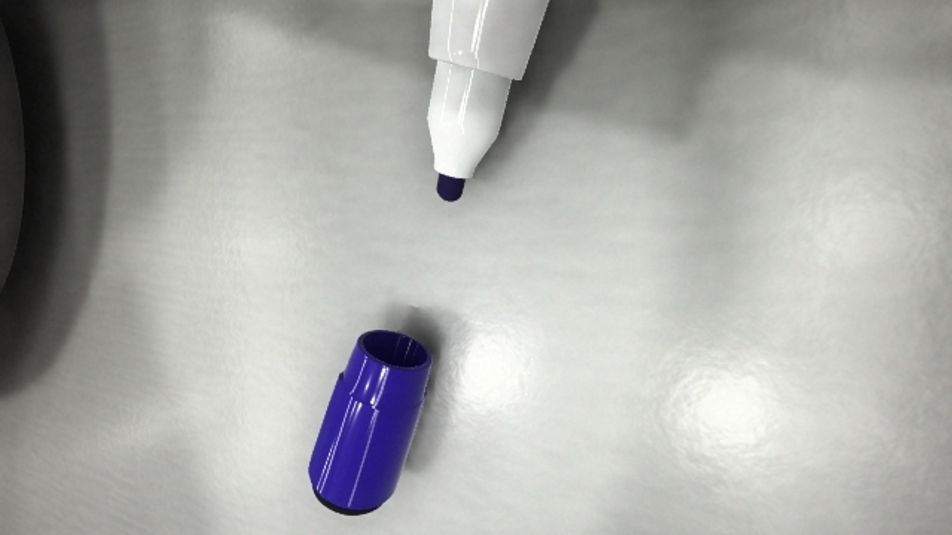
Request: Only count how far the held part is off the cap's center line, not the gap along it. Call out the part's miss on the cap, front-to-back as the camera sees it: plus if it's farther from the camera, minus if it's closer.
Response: +1.6 mm
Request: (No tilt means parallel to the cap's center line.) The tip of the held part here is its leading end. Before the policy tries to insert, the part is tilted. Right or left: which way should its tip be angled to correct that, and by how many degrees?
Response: Left, 6 degrees
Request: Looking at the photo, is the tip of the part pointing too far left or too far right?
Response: It's pointing too far right.
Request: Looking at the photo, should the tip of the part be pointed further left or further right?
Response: It should be pointed further left.
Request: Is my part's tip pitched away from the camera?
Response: Yes.
